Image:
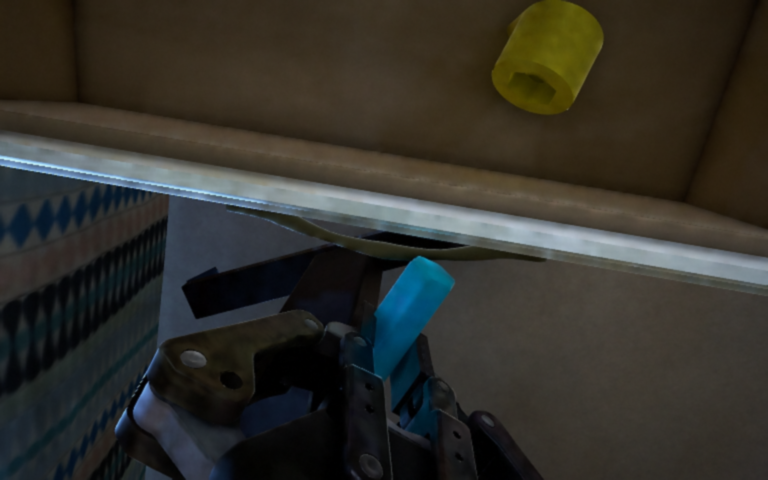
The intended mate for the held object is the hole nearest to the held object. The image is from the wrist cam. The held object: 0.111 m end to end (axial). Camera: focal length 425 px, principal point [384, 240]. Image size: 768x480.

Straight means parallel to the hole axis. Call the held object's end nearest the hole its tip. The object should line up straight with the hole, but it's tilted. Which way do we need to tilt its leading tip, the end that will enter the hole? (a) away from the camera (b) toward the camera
a

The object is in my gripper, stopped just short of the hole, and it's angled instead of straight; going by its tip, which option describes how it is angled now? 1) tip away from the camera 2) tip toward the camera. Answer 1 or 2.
2

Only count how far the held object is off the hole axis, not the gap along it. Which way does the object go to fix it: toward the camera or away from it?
Away from the camera, 2.6 mm.

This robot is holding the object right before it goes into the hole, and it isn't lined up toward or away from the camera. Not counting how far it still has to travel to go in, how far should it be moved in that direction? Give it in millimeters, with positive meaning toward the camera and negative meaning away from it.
-2.6 mm

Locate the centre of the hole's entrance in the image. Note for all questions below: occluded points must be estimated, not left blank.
[530, 88]

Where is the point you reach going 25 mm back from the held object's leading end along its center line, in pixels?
[404, 314]

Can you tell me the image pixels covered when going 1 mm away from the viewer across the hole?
1.3

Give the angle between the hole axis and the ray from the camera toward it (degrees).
59°

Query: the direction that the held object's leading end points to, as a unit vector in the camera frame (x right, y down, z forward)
[0.50, -0.80, -0.31]

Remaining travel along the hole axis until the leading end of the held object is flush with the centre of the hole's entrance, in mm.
91.3 mm

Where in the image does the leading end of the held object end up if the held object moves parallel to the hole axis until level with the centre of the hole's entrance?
[532, 85]
